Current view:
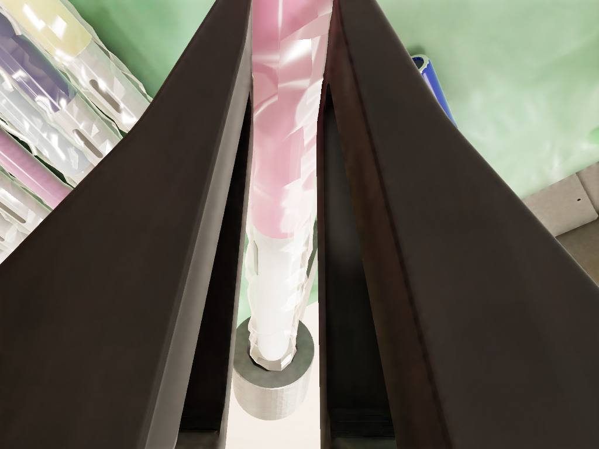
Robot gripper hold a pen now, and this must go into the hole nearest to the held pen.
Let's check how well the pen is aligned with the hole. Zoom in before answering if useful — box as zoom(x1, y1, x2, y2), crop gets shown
zoom(150, 229, 370, 449)
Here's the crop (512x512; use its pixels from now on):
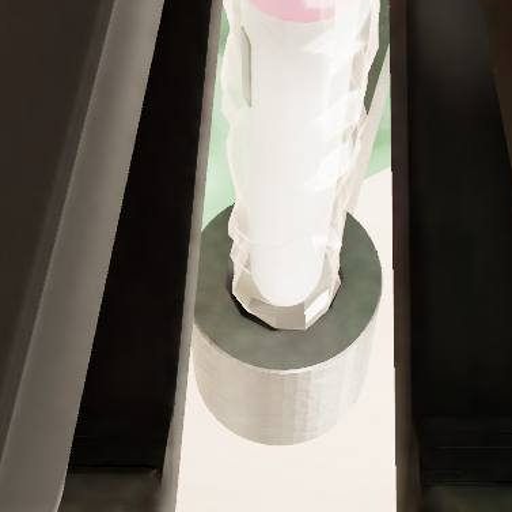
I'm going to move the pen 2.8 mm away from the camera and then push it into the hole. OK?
Not yet. Tilt the pen's rear end 5 degrees away from the camera, pivoting on its leading end. Then make that move, and guide it straight in.
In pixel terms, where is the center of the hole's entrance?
(284, 274)
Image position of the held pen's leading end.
(286, 280)
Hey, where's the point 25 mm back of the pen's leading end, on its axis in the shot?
(290, 212)
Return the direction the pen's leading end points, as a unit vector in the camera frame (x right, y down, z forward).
[-0.07, 0.59, 0.80]
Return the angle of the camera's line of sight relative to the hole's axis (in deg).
27 degrees
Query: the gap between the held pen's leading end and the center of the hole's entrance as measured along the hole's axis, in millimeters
3.5 mm
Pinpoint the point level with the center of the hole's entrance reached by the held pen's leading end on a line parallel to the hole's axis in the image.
(285, 291)
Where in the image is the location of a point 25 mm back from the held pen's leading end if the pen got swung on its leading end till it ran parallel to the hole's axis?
(289, 196)
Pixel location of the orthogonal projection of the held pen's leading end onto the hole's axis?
(284, 264)
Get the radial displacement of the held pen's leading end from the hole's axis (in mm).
2.8 mm
